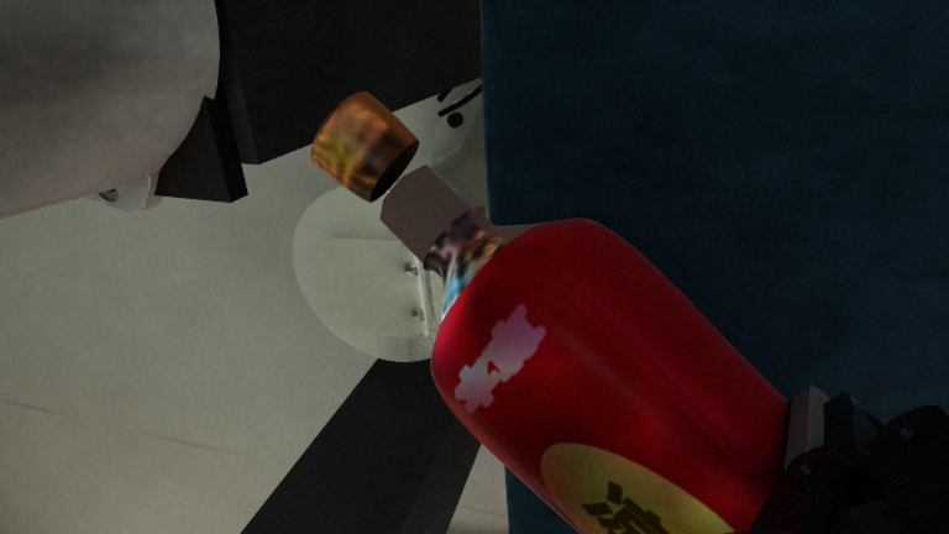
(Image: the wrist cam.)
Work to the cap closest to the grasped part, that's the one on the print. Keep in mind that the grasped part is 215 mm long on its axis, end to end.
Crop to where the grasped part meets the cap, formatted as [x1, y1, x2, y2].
[240, 90, 610, 460]
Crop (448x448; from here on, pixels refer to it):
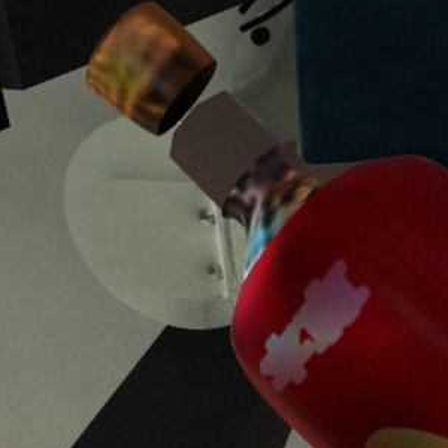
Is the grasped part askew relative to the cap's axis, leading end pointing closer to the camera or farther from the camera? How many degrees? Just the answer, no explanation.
17° farther
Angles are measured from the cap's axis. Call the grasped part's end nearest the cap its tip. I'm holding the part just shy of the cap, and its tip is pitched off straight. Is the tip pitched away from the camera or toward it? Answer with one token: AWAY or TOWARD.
AWAY
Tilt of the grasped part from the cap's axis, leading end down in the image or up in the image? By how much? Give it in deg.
5° up
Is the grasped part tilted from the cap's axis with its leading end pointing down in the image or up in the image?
up
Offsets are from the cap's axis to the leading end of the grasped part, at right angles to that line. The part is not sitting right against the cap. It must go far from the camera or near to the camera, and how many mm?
Far from the camera, by 10 mm.
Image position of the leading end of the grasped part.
(203, 126)
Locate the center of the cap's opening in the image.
(186, 99)
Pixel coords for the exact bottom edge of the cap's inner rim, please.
(158, 134)
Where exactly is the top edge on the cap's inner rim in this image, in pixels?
(215, 63)
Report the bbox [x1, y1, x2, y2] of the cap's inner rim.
[156, 62, 215, 134]
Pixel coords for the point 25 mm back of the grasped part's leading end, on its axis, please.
(266, 188)
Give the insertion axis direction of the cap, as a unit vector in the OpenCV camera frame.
[-0.77, -0.63, -0.05]
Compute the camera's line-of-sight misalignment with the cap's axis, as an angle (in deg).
79
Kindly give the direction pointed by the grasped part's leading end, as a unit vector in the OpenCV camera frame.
[-0.69, -0.68, 0.24]
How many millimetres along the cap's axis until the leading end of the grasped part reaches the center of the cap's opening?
10 mm
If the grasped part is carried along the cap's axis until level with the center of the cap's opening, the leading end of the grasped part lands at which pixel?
(174, 103)
